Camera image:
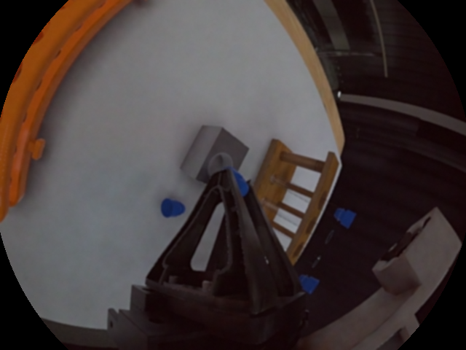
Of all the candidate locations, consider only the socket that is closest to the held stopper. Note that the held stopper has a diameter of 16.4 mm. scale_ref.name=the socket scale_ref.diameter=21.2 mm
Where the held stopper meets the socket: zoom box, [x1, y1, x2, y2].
[160, 110, 260, 210]
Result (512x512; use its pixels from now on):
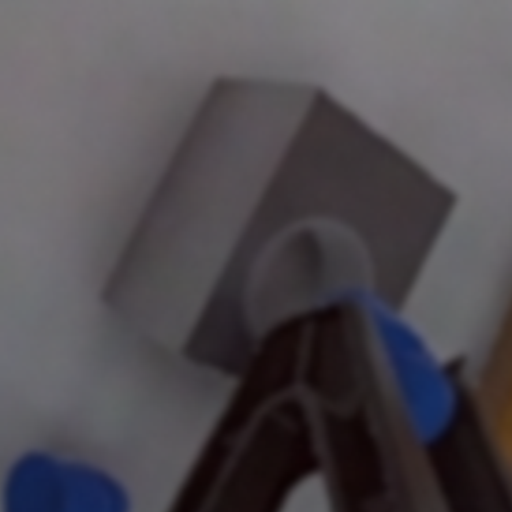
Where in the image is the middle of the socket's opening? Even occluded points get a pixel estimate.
(310, 295)
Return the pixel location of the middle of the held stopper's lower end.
(340, 346)
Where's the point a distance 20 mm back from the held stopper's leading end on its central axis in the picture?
(427, 417)
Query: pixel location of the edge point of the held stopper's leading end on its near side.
(295, 326)
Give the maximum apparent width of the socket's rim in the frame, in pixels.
143 px
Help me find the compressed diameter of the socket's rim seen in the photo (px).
112 px
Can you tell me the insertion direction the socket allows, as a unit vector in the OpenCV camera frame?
[-0.62, -0.28, 0.73]
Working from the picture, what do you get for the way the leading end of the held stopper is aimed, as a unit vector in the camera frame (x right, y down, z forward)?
[-0.54, -0.40, 0.74]
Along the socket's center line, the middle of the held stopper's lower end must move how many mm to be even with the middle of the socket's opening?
14.3 mm
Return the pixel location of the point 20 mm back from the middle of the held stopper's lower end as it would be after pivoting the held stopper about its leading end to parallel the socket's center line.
(441, 397)
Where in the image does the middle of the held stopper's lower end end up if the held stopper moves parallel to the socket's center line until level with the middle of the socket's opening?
(283, 317)
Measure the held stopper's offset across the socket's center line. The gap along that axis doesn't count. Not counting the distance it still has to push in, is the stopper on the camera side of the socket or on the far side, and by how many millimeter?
On the camera side, 2.9 mm.
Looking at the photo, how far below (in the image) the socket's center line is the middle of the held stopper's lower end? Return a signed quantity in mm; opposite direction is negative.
4.7
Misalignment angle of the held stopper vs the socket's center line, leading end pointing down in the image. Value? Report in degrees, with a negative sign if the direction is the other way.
-8
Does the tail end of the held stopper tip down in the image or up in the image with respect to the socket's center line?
Down
